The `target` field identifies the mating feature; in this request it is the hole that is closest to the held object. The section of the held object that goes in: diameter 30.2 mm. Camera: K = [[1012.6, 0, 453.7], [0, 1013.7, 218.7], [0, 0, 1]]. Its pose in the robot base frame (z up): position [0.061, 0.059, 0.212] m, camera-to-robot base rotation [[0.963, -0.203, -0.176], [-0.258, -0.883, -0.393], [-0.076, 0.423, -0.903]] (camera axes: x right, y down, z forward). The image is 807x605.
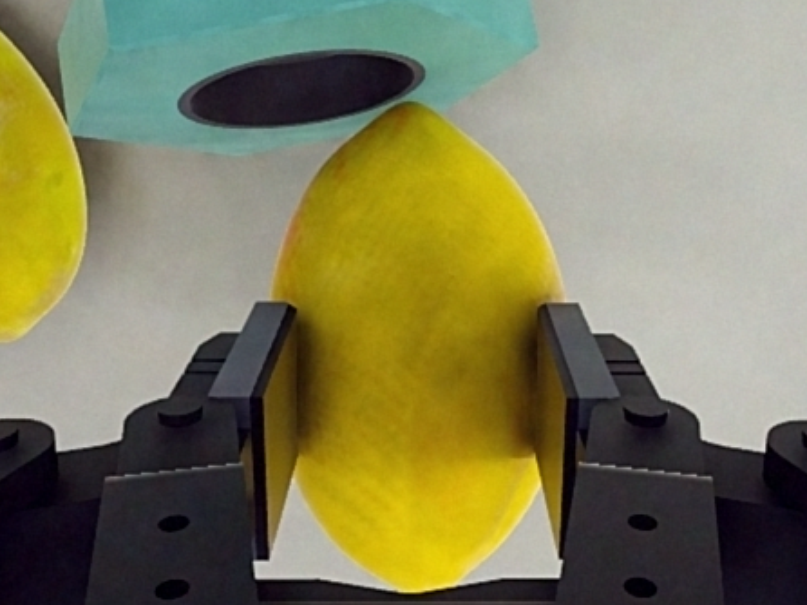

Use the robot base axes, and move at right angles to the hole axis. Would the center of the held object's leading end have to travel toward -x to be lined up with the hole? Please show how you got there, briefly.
Move to the right ≈ -16.4 mm, along [0.97, -0.13, -0.21]
Move further from the camera ≈ -2.9 mm, along [-0.25, -0.51, -0.82]
x: -16.4 × 0.97 + -2.9 × -0.25 = -15.2 mm
Final answer: yes

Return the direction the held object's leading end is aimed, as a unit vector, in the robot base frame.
[0.17, 0.90, -0.40]

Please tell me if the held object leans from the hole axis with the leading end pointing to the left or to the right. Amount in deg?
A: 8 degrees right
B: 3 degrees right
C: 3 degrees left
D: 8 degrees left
A

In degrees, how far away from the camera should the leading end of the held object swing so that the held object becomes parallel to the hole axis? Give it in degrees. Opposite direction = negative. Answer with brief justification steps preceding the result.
If it were straight, the held object would be seen about 75° from end-on
It's seen about 84° from end-on
Its tail end leans 84 - 75 = 9° further from the camera, so its leading end points nearer to the camera
Final answer: 9

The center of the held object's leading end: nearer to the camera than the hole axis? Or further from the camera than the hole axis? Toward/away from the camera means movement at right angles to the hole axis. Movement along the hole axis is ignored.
further

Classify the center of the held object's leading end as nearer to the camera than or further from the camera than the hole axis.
further
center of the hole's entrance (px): x=304, y=92
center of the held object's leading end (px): x=408, y=101
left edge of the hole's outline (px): x=191, y=111
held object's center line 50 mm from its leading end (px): x=418, y=405
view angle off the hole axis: 73 degrees
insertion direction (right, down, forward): [-0.18, -0.97, 0.15]
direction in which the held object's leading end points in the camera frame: [-0.03, -1.00, -0.02]
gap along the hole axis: 3.3 mm
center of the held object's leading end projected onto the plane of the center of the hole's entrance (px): x=405, y=81
